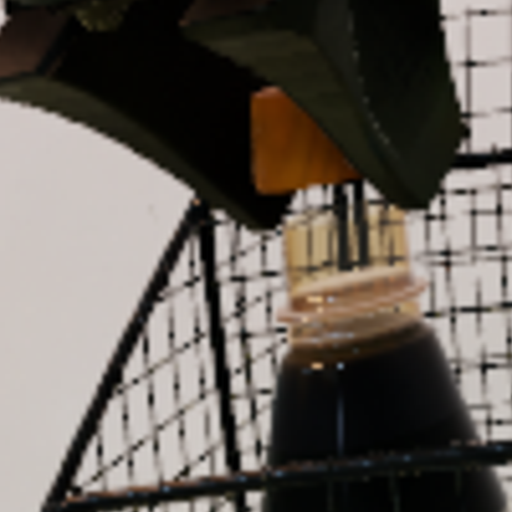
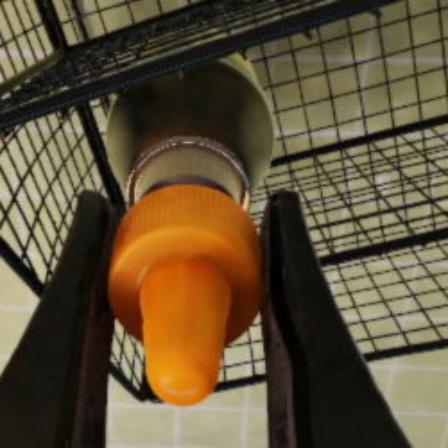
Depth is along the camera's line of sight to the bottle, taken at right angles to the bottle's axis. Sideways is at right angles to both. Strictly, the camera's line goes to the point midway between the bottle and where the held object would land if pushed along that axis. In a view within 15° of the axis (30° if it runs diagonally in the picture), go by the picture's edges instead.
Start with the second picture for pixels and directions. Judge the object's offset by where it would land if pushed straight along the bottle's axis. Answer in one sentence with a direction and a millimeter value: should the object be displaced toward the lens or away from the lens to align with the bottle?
It should be displaced 1.9 mm toward the lens.
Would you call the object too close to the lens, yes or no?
No
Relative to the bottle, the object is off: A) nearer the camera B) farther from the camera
B
